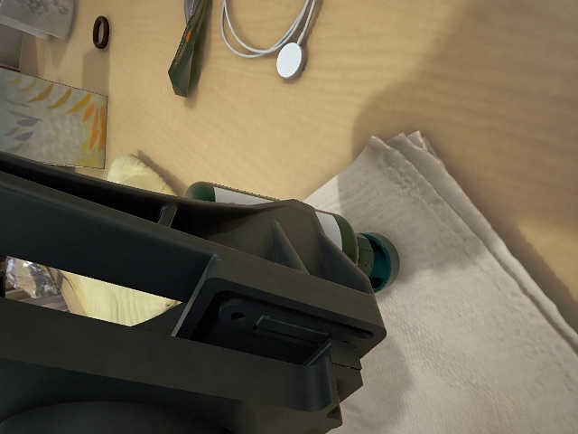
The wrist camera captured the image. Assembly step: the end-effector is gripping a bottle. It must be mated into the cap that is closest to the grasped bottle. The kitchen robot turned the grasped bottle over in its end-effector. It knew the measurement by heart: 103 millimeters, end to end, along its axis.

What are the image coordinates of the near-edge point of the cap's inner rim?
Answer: [386, 257]

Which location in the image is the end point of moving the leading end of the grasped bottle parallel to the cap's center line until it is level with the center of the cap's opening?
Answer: [360, 259]

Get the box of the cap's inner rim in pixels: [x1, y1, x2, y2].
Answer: [336, 236, 387, 291]

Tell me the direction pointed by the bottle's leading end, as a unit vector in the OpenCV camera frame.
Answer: [0.86, 0.18, 0.47]

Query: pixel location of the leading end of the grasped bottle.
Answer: [354, 260]

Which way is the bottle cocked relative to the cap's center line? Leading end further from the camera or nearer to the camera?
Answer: nearer

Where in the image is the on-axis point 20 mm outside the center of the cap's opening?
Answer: [345, 268]

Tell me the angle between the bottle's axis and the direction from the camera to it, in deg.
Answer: 49.0°

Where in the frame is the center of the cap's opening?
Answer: [360, 264]
